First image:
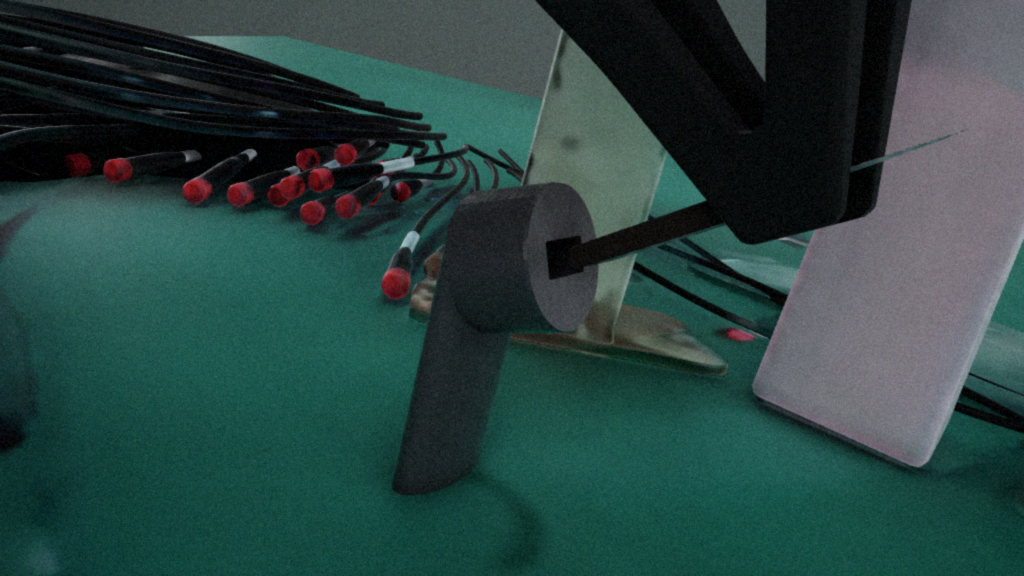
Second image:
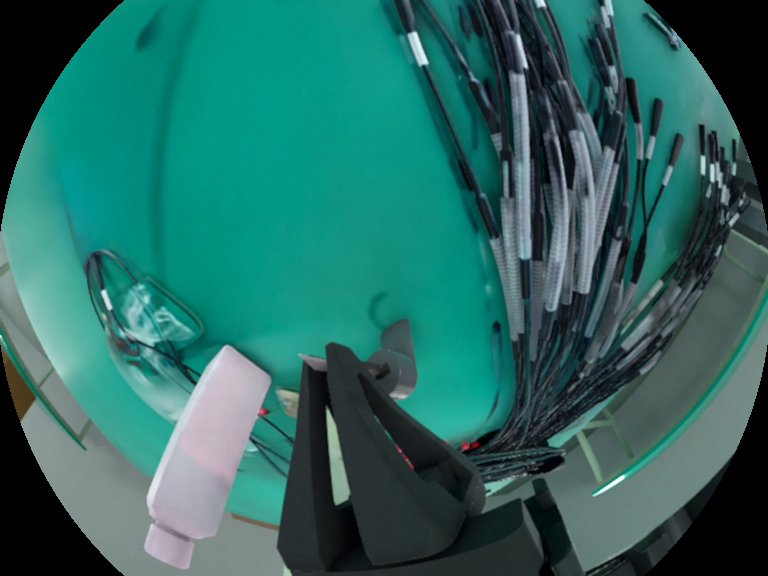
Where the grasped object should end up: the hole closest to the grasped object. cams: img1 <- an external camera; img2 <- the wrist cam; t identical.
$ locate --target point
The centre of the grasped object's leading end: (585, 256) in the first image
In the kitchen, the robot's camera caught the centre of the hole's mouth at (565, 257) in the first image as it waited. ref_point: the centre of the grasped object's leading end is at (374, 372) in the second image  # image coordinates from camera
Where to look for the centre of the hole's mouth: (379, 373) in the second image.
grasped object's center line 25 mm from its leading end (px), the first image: (707, 216)
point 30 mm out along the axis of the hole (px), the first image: (731, 246)
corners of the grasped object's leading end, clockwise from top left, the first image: (564, 249), (600, 241), (606, 262), (570, 271)
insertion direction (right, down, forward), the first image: [-0.85, 0.04, 0.53]
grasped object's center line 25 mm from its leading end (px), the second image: (350, 368)
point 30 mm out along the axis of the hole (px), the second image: (338, 362)
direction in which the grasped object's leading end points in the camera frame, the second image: [0.41, 0.33, 0.85]
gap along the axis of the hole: 3.8 mm
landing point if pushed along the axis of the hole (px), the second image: (379, 373)
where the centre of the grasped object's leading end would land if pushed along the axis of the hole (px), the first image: (566, 257)
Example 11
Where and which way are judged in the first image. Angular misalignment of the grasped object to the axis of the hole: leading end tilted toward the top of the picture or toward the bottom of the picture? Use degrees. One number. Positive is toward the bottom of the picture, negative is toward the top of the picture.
11
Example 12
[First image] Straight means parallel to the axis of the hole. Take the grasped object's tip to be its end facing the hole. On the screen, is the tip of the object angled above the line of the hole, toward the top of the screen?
No
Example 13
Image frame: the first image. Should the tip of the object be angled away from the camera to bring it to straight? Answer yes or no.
no
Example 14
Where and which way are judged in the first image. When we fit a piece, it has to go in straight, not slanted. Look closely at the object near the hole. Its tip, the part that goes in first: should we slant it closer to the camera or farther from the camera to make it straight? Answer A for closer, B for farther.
A
